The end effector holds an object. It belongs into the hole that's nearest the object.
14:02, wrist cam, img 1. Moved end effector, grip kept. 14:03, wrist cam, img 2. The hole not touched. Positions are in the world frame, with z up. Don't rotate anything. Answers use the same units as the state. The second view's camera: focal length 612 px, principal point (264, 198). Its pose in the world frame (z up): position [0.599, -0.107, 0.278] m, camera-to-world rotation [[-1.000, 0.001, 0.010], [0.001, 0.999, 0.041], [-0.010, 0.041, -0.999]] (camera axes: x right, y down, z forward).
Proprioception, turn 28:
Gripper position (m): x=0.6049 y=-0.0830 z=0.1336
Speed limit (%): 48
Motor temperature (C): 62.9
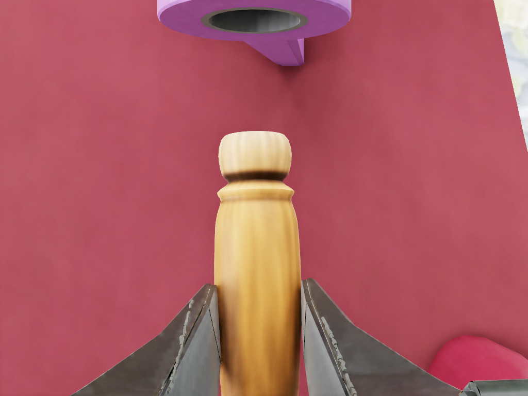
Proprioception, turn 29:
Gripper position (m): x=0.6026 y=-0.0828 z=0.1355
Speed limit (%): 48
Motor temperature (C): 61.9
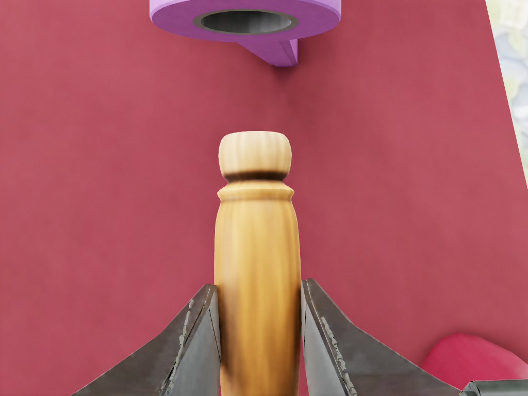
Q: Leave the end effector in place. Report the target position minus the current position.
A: x=0.0000 y=0.0000 z=0.0000
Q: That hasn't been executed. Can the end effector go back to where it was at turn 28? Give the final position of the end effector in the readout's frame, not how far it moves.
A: x=0.6049 y=-0.0830 z=0.1336
